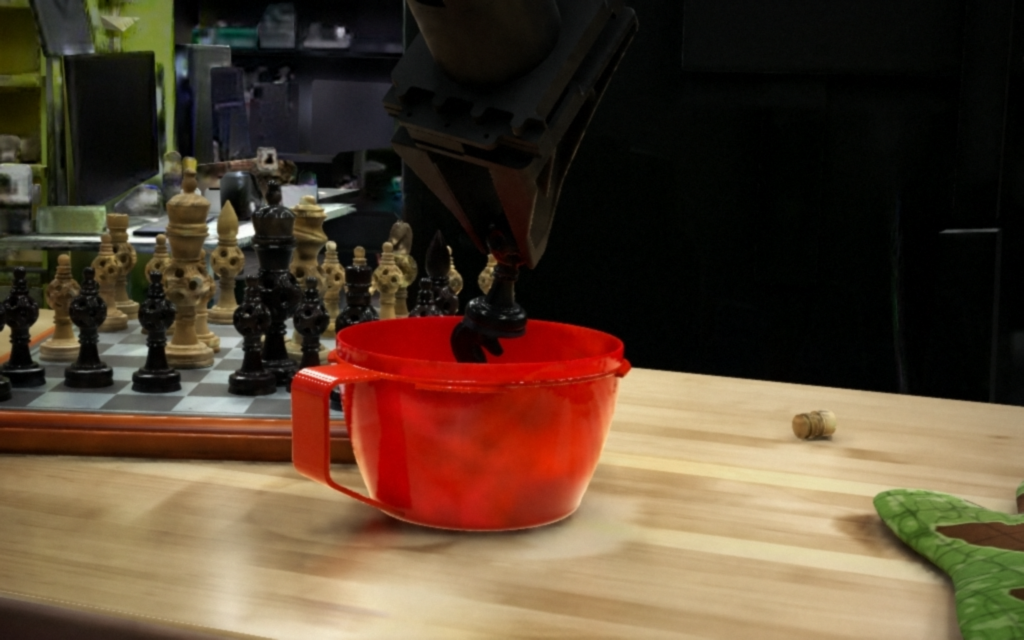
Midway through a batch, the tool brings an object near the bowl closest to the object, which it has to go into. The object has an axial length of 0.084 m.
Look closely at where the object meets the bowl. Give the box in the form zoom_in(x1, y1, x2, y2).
zoom_in(290, 20, 790, 520)
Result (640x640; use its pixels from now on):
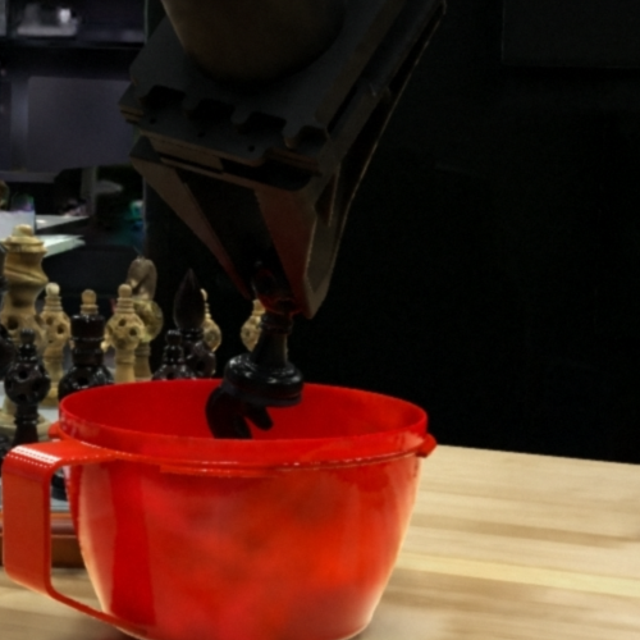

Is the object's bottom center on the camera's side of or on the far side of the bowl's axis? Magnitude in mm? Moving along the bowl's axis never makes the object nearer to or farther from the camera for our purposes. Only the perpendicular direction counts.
Can't tell exactly from this view: probably between 10 mm to the camera's side and 3 mm to the far side. I'd look again from closer, or from another side.

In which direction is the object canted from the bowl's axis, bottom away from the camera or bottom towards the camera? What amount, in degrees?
away, 10.8°

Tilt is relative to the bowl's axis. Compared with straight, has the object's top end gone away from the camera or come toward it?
Toward

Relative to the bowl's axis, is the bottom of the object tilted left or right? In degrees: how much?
left, 9.3°
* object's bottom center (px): (261, 392)
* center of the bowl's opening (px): (243, 407)
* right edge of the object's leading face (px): (302, 399)
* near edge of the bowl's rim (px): (241, 440)
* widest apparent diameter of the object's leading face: 83 px
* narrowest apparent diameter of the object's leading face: 28 px
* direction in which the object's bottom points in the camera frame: [-0.20, 0.92, 0.33]
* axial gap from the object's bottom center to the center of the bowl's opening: 6 mm
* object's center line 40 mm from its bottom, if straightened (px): (264, 286)
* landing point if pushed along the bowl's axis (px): (260, 408)
